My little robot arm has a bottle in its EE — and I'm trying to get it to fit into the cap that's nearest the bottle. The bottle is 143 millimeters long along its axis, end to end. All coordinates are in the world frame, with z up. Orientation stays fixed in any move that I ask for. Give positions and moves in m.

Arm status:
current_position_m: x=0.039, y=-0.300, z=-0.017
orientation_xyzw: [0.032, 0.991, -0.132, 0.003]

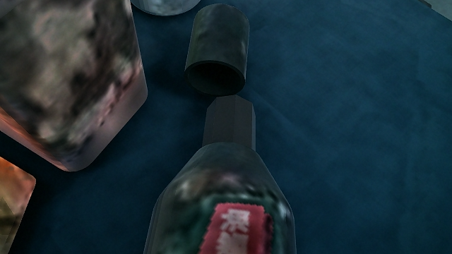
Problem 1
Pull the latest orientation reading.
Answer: [0.032, 0.991, -0.132, 0.003]
